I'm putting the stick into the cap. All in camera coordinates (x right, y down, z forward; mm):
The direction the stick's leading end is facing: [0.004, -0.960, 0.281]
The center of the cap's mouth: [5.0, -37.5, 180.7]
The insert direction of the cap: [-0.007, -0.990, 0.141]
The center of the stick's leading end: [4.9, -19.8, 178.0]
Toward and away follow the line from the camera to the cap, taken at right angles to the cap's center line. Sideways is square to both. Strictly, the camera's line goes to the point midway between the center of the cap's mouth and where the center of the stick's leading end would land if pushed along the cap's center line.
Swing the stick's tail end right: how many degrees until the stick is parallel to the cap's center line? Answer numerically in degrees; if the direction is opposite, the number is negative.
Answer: 0
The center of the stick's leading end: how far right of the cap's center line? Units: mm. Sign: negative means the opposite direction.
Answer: -0.2
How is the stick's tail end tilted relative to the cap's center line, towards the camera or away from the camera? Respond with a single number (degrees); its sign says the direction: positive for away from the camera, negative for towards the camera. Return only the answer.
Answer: -8
